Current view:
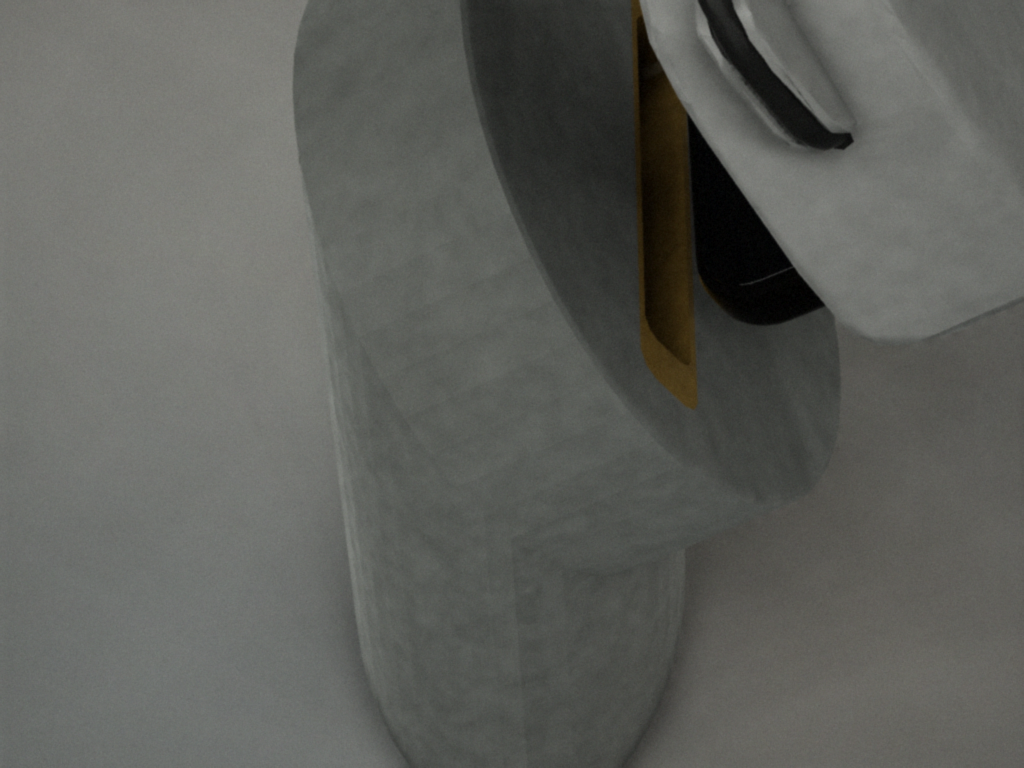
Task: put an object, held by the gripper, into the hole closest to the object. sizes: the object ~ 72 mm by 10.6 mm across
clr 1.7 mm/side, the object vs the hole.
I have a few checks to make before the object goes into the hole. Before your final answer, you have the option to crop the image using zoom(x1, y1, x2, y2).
zoom(400, 0, 960, 560)
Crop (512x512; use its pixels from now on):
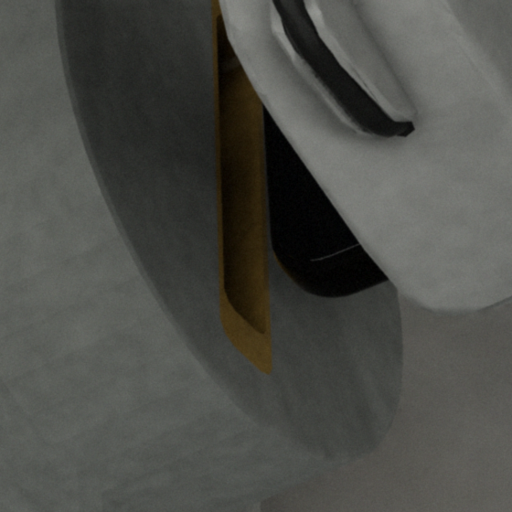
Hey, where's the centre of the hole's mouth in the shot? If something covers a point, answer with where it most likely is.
[240, 168]
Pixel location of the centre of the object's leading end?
[273, 161]
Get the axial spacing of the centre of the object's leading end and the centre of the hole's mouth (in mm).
6.4 mm
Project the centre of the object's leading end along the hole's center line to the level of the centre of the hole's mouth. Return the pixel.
[245, 175]
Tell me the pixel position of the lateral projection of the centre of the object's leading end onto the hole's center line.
[269, 155]
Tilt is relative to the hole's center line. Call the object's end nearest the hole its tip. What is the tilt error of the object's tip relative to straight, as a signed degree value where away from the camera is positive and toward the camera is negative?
-2°
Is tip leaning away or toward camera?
toward
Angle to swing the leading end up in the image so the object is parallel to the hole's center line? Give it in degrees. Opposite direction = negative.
-2
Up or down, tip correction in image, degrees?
Down 2°
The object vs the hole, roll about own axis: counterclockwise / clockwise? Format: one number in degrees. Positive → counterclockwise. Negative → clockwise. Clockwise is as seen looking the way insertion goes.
+1
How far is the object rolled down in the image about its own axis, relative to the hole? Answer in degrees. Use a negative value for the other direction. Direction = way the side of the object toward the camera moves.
+1
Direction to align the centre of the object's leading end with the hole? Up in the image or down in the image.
Up
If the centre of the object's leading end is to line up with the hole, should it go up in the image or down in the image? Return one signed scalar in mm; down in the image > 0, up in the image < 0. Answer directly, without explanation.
-1.4
